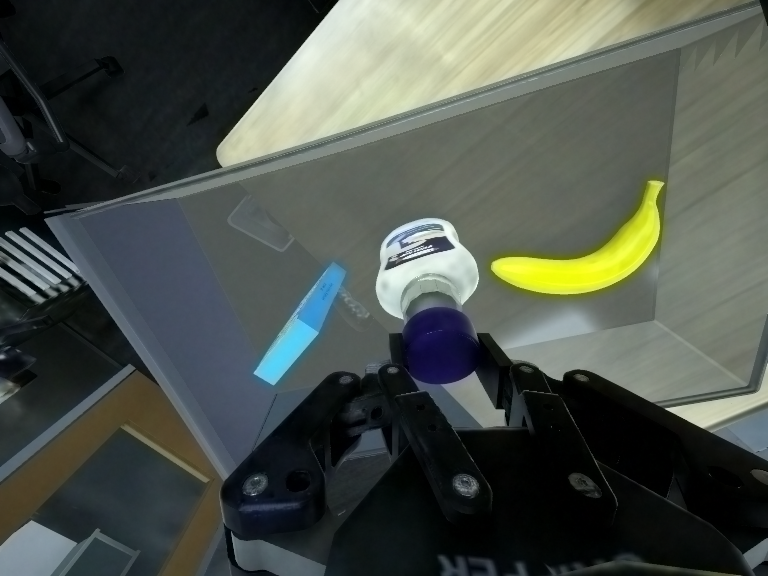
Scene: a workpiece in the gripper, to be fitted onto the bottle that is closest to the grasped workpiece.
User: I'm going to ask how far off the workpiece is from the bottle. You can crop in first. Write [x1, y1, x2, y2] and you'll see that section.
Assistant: [360, 270, 490, 400]
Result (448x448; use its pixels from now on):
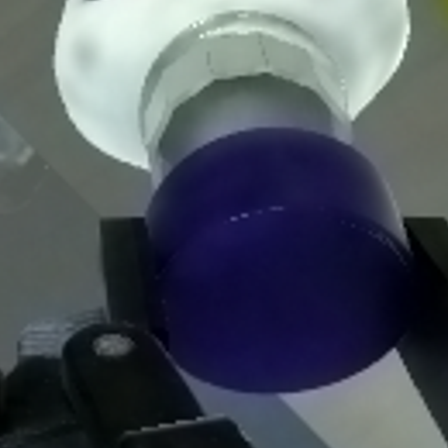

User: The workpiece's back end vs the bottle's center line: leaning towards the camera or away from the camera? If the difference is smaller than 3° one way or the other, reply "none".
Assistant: Away

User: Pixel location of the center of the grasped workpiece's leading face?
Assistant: (265, 225)

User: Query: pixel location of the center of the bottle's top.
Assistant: (251, 159)

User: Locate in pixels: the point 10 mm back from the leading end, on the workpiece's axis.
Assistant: (275, 272)

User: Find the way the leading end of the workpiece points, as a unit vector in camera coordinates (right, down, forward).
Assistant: [-0.01, -0.58, 0.81]

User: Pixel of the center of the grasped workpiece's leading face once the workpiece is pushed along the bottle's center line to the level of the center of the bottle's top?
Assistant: (253, 169)

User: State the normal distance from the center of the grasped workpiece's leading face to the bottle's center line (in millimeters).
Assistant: 2.0
